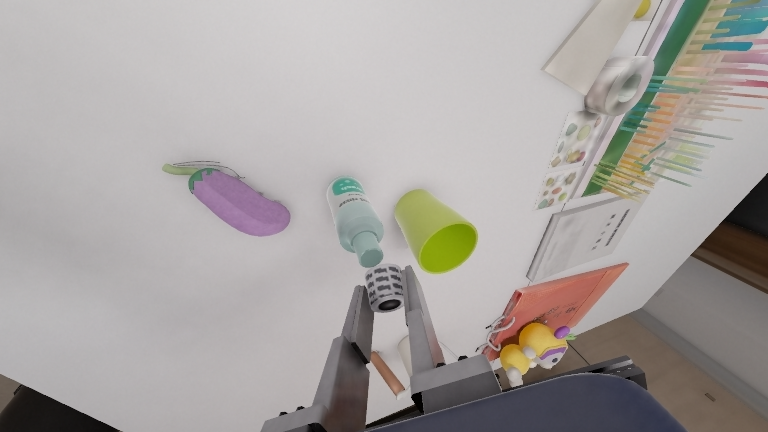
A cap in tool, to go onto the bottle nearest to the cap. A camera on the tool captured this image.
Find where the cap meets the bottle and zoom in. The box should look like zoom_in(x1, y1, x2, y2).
zoom_in(320, 210, 420, 310)
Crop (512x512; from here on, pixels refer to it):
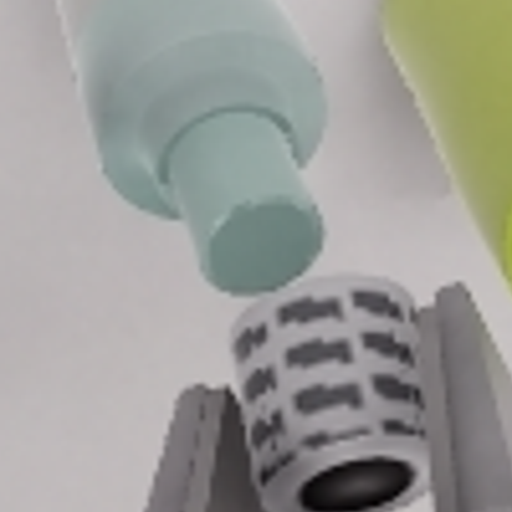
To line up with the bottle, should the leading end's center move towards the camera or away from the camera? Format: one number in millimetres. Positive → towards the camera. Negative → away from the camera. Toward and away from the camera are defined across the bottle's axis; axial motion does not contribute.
2.0
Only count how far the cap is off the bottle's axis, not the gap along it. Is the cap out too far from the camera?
Yes
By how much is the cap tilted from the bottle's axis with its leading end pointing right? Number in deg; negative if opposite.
9
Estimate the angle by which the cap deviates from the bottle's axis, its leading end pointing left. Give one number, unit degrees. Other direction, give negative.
-9
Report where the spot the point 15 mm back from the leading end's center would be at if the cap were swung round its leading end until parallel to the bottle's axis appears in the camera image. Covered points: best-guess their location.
(357, 411)
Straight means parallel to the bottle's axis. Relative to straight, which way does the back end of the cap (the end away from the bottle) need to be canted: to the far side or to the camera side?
Camera side
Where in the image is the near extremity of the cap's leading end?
(300, 280)
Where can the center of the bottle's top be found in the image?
(262, 246)
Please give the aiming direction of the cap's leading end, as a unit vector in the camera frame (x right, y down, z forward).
[-0.19, -0.70, 0.69]
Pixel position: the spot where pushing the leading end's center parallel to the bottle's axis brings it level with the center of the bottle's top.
(287, 246)
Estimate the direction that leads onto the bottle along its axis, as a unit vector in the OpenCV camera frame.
[-0.31, -0.53, 0.79]
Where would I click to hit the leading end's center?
(323, 329)
